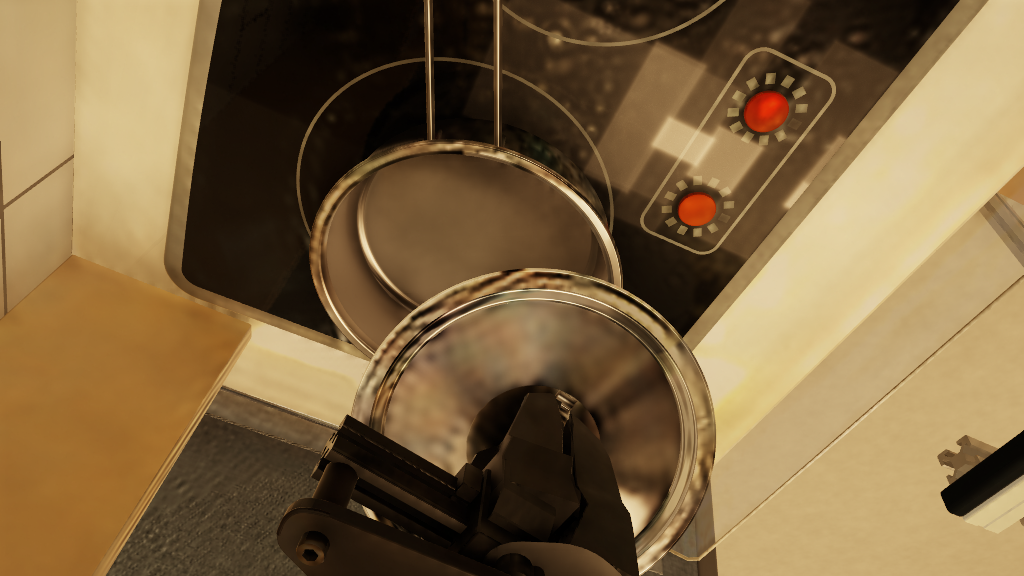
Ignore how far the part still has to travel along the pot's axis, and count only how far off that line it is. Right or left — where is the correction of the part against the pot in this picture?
Left

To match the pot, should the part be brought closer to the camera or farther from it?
Closer

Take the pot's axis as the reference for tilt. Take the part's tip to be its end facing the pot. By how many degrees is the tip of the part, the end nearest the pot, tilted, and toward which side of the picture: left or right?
3° to the left

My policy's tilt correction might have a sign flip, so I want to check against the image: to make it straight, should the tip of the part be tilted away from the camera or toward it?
The tip should be tilted toward the camera.

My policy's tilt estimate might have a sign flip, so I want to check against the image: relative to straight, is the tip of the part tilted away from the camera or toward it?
The tip is tilted away from the camera.

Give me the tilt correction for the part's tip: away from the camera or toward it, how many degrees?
Toward the camera, 26°
